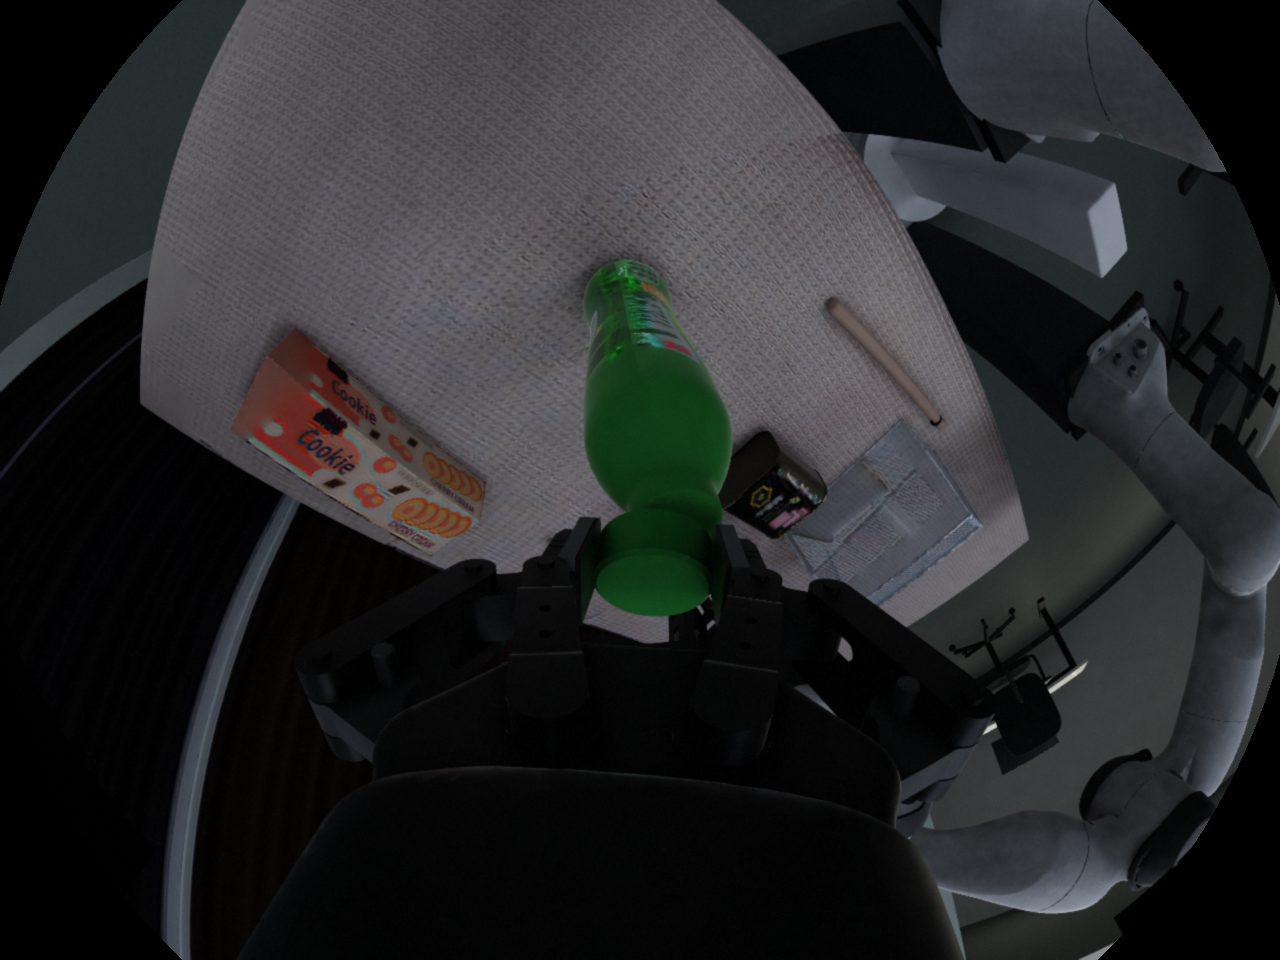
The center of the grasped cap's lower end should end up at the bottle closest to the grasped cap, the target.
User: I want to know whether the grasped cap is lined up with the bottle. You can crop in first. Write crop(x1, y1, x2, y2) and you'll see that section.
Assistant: crop(520, 380, 790, 650)
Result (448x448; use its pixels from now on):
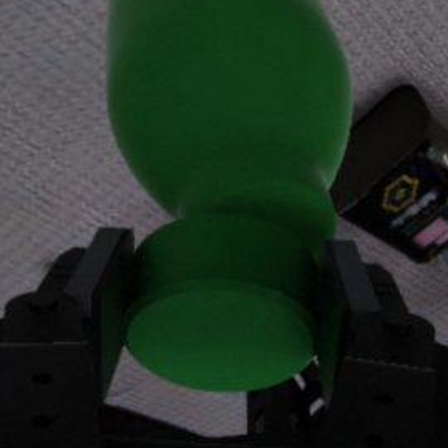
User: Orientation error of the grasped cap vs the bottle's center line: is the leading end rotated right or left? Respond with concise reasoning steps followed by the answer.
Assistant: Leading end at [224, 277]
10 mm back along its center line: [221, 316]
If it were straight, that would be at [230, 315]
The difference has a component of 8.8 px left
At about 4.9 px/mm, that's 8.8 / 4.9 = 1.8 mm
Its back end leans asin(1.8 / 10) = 10° that way, so its leading end points right
Final answer: right
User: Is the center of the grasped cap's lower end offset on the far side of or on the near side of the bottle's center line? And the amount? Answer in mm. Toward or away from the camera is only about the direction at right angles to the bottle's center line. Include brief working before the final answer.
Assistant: Leading end at [224, 277], bottle at [262, 243]
Gap along the axis ≈ 5.6 mm
Pushed straight on, it lands at [221, 258]
Its miss has a component of 6.3 px to the far side
Scale that way ≈ 3.01 px/mm
Offset = 6.3 / 3.01 = 2.1 mm
Final answer: 2.1 mm to the far side
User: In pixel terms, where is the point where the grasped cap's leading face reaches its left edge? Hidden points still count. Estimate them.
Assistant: [133, 281]
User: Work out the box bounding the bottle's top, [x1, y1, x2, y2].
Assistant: [186, 187, 336, 292]
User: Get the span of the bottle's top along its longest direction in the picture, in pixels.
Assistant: 153
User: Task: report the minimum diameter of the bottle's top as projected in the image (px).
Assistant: 100
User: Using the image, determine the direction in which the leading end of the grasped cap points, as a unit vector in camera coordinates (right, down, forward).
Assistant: [0.08, -0.69, 0.72]
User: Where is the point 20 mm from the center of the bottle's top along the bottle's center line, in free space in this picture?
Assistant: [278, 317]
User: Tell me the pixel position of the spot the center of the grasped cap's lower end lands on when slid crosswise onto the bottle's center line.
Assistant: [266, 263]
